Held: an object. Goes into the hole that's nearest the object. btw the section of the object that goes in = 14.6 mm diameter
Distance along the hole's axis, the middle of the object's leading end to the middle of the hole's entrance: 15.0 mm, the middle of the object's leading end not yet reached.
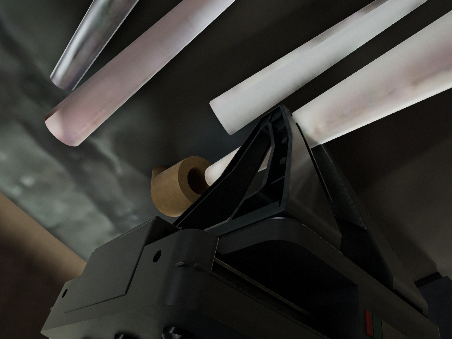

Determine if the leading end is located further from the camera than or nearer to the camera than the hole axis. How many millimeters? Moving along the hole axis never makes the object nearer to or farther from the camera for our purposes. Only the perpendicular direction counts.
nearer, 2.8 mm
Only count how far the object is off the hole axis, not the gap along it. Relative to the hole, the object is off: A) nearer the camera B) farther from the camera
A
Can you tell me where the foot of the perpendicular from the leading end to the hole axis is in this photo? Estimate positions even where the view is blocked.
(215,173)
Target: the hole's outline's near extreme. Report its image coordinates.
(189,185)
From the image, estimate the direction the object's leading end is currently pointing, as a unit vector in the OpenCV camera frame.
[-0.64, 0.35, 0.69]
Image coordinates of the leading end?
(213,178)
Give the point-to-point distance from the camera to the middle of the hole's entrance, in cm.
20.2 cm
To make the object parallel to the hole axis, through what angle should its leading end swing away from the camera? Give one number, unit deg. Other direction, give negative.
3
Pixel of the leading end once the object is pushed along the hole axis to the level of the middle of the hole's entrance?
(197,185)
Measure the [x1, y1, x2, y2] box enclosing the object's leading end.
[203, 166, 223, 189]
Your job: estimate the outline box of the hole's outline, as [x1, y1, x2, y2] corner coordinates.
[187, 166, 211, 194]
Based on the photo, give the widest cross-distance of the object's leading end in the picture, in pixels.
24 px
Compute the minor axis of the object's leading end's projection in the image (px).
18 px
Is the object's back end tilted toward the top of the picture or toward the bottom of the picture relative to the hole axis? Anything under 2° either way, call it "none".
up
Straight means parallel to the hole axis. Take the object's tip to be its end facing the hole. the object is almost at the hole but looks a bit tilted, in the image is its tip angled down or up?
its tip is angled down.
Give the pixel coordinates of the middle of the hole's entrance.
(199,180)
